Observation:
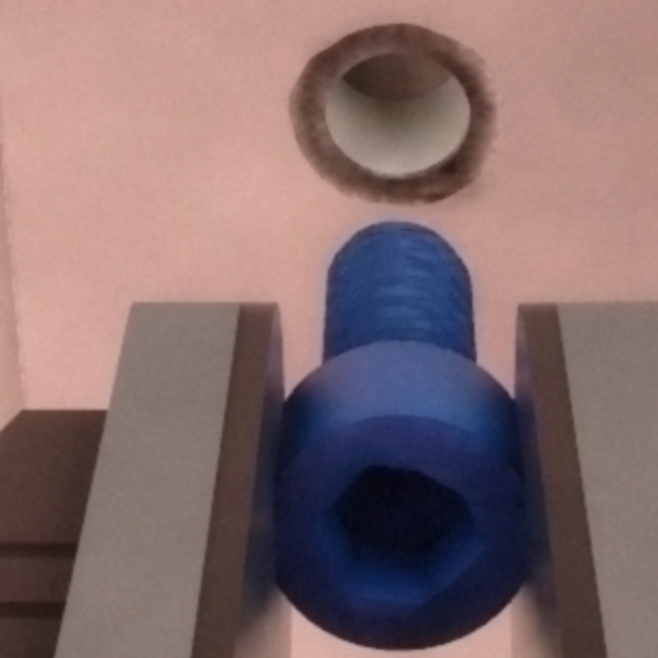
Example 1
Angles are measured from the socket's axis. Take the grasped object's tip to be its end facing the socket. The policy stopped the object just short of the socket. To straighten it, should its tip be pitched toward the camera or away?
Its tip should be pitched toward the camera.

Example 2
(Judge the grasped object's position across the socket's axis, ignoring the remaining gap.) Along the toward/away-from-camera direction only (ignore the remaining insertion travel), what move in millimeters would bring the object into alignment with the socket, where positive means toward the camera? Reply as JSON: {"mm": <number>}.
{"mm": 2}

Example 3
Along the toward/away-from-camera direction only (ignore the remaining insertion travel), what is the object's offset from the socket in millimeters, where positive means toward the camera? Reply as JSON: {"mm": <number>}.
{"mm": -2}
